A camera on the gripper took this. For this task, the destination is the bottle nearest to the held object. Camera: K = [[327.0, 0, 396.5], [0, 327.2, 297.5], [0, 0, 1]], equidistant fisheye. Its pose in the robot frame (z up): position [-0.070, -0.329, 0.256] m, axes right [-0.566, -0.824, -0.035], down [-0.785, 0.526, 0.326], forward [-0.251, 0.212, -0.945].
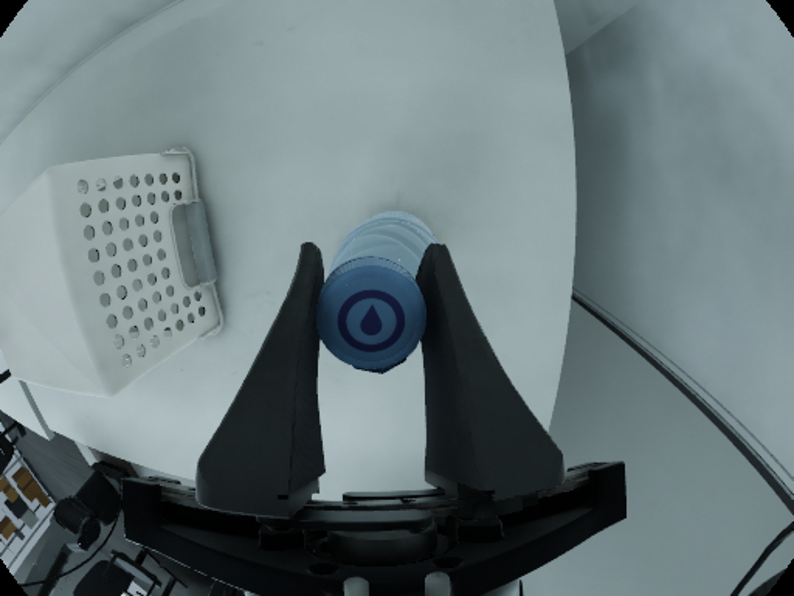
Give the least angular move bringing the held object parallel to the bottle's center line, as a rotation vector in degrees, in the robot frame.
[-7, 4, 0]
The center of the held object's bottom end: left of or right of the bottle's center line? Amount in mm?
Left, 4.0 mm
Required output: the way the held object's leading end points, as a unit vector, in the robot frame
[0.07, 0.12, -0.99]
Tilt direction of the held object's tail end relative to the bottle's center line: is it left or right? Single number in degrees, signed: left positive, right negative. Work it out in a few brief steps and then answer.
Leading end at (370, 305)
10 mm back along its center line: (371, 317)
If it were straight, that would be at (366, 317)
The difference has a component of 4.5 px right
At about 3.6 px/mm, that's 4.5 / 3.6 = 1.2 mm
Its tail end leans asin(1.2 / 10) = 7° that way, so its leading end points left
Final answer: -7
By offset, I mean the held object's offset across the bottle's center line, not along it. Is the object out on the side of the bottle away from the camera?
No
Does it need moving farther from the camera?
Yes.
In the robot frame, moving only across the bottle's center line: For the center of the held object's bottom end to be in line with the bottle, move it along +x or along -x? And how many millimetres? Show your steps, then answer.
Move right ≈ 4.0 mm, along [-0.76, -0.65, 0.00]
Move farther from the camera ≈ 13.2 mm, along [-0.65, 0.76, 0.00]
x: 4.0 × -0.76 + 13.2 × -0.65 = -11.6 mm
Final answer: -x, 11.6 mm
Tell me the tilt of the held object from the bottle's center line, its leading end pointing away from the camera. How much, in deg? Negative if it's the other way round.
3
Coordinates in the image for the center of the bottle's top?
(373, 341)
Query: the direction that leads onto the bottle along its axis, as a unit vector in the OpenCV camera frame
[0.03, -0.33, 0.94]
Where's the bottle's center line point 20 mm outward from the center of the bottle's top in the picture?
(366, 373)
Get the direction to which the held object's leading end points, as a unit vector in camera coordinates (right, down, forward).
[-0.10, -0.32, 0.94]
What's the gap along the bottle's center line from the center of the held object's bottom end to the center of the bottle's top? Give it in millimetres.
2.8 mm
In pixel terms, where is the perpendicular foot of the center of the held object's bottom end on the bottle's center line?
(372, 345)
